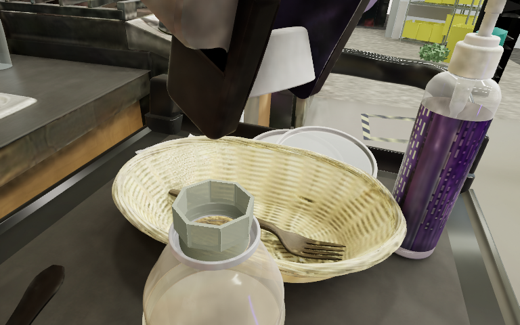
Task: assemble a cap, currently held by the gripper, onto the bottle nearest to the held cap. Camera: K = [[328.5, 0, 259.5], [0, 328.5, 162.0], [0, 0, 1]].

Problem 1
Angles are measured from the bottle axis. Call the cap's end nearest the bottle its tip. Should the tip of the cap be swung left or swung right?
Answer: It should be swung left.
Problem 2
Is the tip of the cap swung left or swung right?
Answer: It's swung right.
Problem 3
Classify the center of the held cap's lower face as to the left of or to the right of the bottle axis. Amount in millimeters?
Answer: right, 13.0 mm
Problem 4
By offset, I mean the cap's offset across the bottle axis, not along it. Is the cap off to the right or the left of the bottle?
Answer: It's off to the right.
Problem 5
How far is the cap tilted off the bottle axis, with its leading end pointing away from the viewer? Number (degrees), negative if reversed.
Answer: -15
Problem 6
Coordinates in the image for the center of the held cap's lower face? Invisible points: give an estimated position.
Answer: (256, 90)
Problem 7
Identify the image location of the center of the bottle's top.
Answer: (213, 200)
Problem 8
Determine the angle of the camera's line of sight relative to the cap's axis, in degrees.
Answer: 85°
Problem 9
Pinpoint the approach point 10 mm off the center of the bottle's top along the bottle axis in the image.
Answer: (213, 177)
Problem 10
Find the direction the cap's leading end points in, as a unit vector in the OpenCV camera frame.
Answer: [0.20, 0.94, 0.29]
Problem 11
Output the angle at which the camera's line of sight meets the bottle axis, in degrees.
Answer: 52°
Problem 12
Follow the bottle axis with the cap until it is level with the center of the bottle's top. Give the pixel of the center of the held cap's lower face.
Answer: (251, 201)
